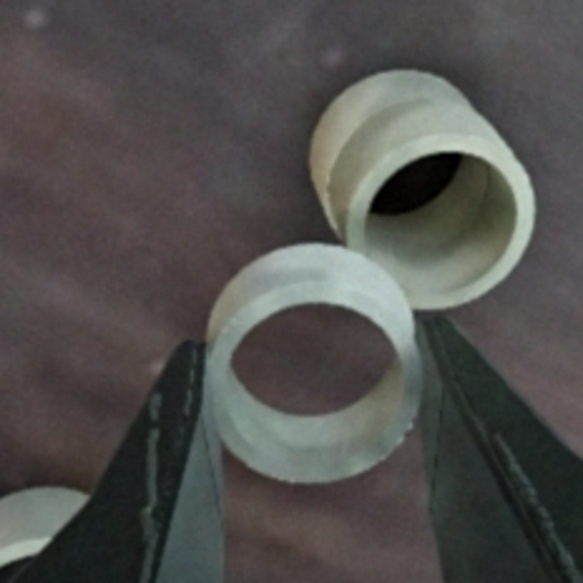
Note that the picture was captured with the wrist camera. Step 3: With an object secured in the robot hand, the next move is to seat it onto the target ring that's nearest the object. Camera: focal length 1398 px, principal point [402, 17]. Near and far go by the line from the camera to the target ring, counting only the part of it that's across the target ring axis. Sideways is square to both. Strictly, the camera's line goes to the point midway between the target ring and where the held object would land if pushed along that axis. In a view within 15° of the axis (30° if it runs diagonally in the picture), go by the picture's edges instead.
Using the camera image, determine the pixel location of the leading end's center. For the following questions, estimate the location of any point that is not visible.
[311, 340]

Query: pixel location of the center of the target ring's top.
[441, 223]

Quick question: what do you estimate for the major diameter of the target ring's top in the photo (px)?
197

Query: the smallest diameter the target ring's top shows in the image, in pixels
167

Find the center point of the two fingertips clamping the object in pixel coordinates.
[310, 316]

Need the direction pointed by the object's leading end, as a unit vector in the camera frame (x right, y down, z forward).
[-0.10, -0.23, 0.97]

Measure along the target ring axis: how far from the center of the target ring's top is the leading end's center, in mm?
7 mm

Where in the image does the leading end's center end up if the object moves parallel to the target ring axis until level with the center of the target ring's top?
[299, 304]

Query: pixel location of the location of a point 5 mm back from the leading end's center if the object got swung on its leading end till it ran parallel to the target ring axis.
[320, 367]

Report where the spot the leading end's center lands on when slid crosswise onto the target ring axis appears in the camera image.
[460, 255]

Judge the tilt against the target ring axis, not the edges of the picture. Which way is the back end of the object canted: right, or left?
It's canted left.

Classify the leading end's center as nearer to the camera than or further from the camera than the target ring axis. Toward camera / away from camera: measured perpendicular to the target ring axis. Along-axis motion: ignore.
Further

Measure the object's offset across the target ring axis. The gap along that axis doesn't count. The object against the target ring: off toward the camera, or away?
away

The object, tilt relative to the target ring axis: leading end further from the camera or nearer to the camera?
Further

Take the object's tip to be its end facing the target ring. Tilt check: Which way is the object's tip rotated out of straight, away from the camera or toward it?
The tip is rotated 8° away from the camera.

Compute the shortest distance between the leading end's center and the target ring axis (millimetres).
17
